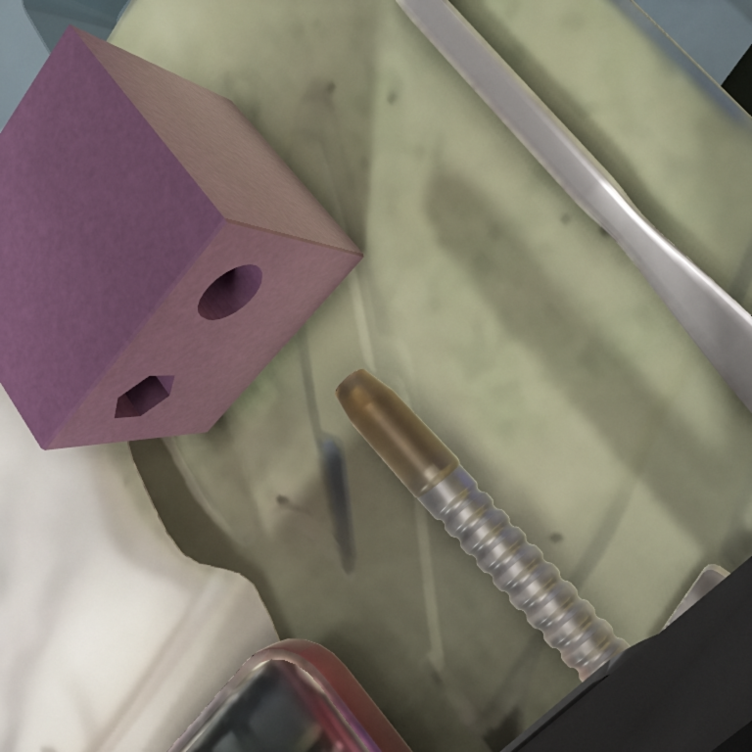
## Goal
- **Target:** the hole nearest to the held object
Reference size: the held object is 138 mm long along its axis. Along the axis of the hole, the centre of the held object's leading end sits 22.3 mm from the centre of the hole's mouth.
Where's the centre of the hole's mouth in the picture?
[231, 293]

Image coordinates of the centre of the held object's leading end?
[348, 380]

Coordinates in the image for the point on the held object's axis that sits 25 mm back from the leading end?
[463, 507]

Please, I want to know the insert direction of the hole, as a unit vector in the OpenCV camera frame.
[-0.60, -0.74, 0.30]

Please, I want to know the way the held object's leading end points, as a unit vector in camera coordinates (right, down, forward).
[-0.65, -0.71, 0.27]

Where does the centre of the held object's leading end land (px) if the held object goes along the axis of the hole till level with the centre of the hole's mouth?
[264, 275]

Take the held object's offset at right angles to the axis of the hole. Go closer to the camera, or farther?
Closer.

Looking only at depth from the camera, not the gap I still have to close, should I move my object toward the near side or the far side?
Toward the near side.

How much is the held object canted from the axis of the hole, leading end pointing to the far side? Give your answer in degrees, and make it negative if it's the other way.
-1

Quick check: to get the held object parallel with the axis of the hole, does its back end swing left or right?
Left

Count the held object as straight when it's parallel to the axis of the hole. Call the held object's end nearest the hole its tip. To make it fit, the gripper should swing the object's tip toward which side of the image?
Right

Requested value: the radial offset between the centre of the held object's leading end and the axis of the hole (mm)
6.1
